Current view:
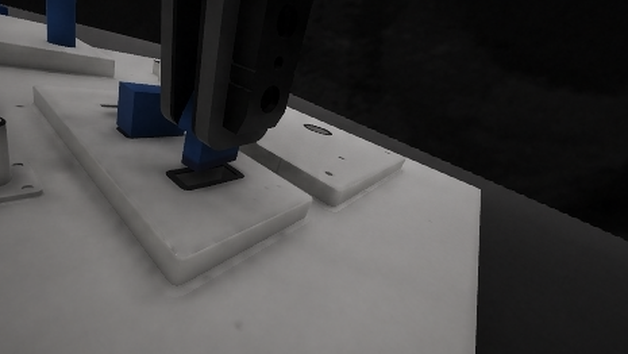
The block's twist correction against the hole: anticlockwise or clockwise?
The twist correction is clockwise.
